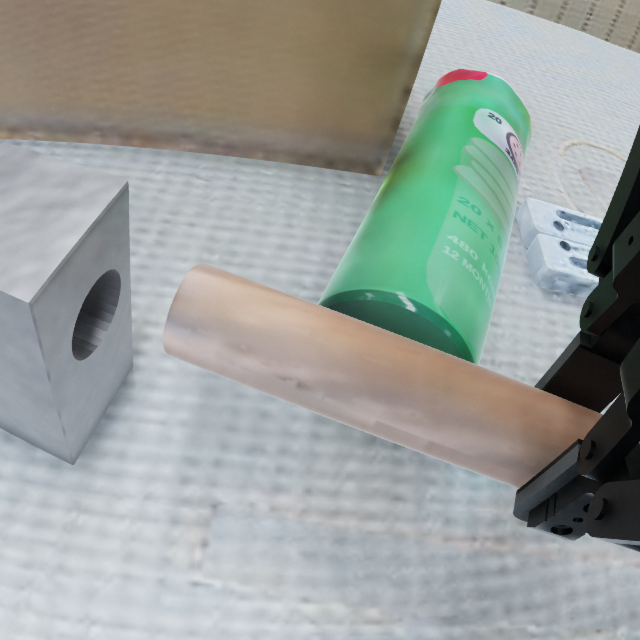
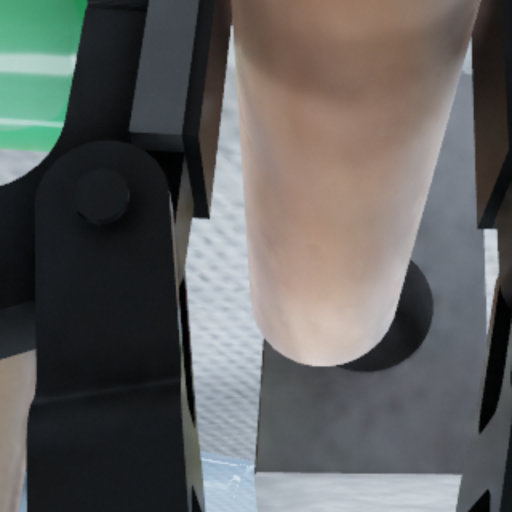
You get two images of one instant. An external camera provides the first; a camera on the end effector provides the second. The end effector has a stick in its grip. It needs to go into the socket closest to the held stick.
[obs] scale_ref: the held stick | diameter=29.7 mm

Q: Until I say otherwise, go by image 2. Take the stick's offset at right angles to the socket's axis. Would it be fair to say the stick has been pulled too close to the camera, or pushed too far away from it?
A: pulled
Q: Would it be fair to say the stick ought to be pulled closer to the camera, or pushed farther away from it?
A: pushed
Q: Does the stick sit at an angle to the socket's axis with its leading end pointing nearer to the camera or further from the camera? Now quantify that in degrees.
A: 1° further
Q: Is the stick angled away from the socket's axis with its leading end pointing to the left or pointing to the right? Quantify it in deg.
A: 0°
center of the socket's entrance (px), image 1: (97,315)
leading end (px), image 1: (181,307)
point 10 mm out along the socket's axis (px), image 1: (125,327)
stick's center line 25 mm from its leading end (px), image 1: (259,336)
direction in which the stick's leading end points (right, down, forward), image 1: [-0.91, -0.35, 0.22]
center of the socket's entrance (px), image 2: (365,305)
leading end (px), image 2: (324,297)
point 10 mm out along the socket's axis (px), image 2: (368,290)
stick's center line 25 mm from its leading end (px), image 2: (328,256)
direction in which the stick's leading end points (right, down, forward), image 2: [-0.12, 0.51, 0.85]
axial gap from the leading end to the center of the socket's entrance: 24 mm
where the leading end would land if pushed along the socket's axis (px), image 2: (321,334)
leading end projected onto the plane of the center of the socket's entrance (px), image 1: (111,279)
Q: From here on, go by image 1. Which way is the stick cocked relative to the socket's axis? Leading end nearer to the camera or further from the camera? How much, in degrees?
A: 1° further
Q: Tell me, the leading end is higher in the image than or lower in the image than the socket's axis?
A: higher
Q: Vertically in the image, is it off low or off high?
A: High
